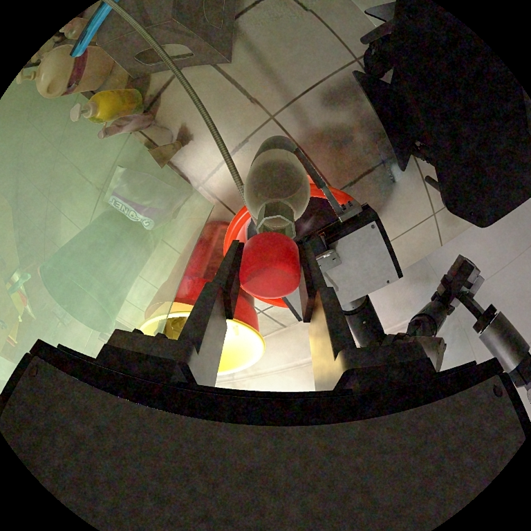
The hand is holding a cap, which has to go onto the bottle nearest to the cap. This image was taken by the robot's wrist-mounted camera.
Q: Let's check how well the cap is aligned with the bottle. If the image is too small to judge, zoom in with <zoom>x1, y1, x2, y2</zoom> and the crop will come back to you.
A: <zoom>210, 190, 320, 300</zoom>
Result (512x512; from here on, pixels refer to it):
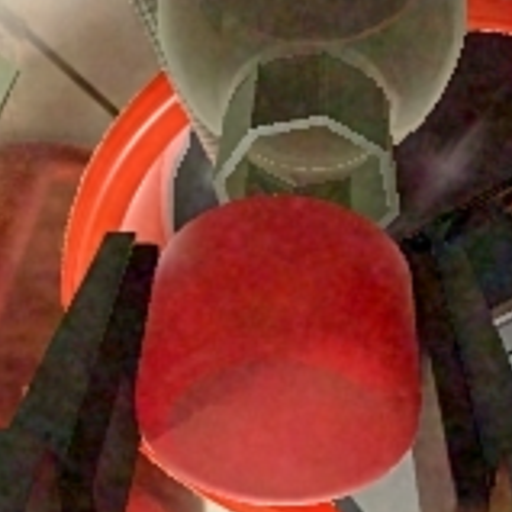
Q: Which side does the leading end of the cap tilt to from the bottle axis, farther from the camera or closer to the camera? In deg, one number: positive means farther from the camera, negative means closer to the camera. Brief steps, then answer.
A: Leading end at (283, 285)
20 mm back along its center line: (277, 412)
If it were straight, that would be at (278, 401)
The difference has a component of 11.4 px farther from the camera
At about 6.51 px/mm, that's 11.4 / 6.51 = 1.8 mm
Its rear end leans asin(1.8 / 20) = 5° that way, so its leading end points closer to the camera
Answer: -5
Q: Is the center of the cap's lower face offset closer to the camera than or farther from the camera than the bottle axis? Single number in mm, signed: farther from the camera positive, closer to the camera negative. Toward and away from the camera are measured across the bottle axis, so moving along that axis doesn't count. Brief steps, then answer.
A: Leading end at (283, 285), bottle at (306, 196)
Gap along the axis ≈ 19.5 mm
Pushed straight on, it lands at (287, 198)
Its miss has a component of 2.0 px farther from the camera
Scale that way ≈ 6.06 px/mm
Offset = 2.0 / 6.06 = 0.3 mm
Answer: 0.3
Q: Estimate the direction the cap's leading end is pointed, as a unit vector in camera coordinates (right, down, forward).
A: [0.05, -0.73, 0.68]
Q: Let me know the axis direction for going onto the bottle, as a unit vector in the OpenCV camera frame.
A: [0.05, -0.67, 0.74]
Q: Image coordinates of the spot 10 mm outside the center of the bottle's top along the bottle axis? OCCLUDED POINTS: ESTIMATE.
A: (306, 239)
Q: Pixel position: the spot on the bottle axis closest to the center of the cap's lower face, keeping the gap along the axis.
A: (305, 284)
